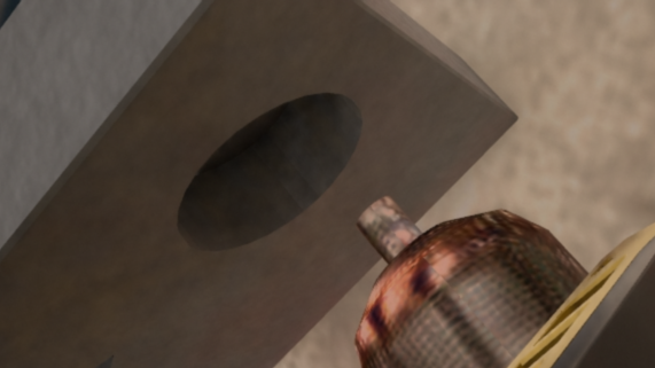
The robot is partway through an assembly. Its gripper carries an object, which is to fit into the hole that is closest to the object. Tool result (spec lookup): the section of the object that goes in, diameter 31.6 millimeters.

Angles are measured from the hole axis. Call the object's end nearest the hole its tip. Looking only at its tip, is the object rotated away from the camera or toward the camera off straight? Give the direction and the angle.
Toward the camera, 4°

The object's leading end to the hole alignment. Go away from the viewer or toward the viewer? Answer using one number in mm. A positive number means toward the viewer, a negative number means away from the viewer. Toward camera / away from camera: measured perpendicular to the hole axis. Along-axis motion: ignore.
-0.1

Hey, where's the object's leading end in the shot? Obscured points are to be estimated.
[373, 211]

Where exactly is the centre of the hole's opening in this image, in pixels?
[275, 176]

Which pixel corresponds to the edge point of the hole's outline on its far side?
[306, 209]

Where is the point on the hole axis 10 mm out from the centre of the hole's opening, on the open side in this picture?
[313, 223]

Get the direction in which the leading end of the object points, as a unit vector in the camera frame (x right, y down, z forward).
[-0.64, -0.74, 0.20]

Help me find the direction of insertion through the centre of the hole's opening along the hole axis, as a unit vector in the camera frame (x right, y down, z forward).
[-0.63, -0.73, 0.28]

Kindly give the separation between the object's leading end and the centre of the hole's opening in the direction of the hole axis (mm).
14.8 mm

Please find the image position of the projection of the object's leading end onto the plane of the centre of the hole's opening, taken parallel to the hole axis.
[315, 143]
